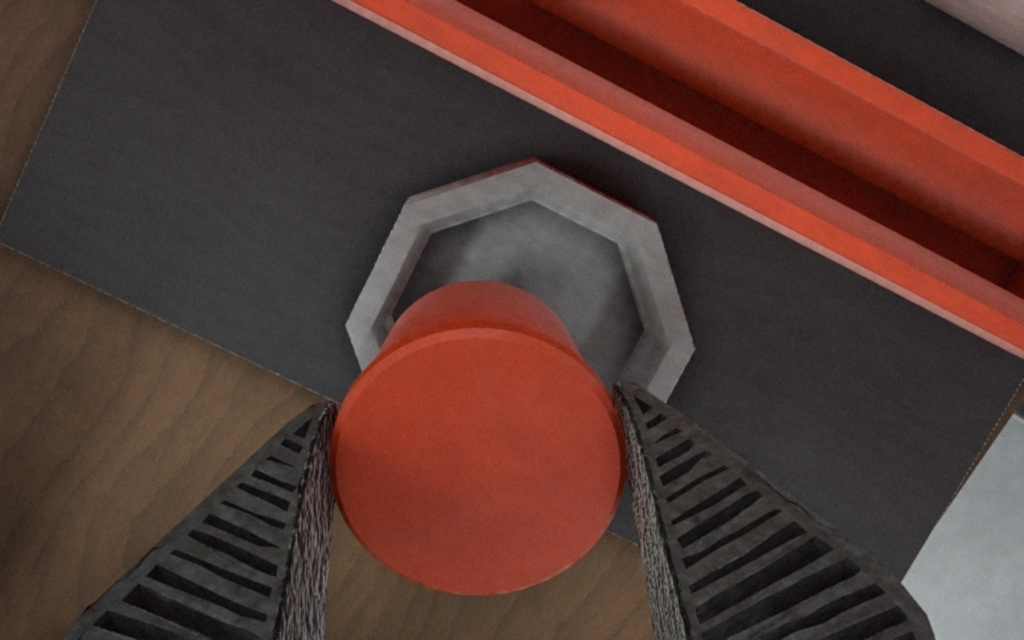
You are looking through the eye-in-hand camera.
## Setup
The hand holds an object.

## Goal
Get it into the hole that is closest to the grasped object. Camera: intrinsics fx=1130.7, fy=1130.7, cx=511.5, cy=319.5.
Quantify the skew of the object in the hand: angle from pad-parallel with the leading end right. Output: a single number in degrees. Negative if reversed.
0
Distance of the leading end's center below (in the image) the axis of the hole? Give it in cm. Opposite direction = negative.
0.49
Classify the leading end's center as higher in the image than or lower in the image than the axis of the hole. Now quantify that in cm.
lower, 0.49 cm
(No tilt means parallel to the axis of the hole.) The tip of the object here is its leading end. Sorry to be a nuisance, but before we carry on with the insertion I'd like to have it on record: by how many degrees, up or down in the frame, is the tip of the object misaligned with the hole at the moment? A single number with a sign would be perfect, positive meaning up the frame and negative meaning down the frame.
+9°
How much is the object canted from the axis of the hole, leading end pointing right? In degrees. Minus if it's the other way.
1
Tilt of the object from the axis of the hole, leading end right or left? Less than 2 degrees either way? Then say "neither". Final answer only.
neither
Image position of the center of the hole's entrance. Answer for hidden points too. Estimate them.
[520, 337]
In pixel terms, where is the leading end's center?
[479, 374]
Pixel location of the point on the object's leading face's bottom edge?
[479, 463]
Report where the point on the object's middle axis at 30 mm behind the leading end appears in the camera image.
[478, 457]
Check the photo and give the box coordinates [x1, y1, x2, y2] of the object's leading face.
[379, 279, 578, 463]
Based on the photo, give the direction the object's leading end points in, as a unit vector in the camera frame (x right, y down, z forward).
[-0.02, -0.34, 0.94]
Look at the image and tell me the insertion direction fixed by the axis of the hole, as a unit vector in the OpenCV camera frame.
[-0.03, -0.19, 0.98]
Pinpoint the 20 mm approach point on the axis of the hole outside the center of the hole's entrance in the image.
[526, 365]
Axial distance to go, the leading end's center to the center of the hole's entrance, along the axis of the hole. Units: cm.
Can't tell exactly when looking along the axis: probably 0.00 to 2.00 cm. A look from the side would settle it.
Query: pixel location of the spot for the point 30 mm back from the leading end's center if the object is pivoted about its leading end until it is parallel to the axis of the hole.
[480, 426]
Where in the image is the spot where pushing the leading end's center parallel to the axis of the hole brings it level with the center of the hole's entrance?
[479, 366]
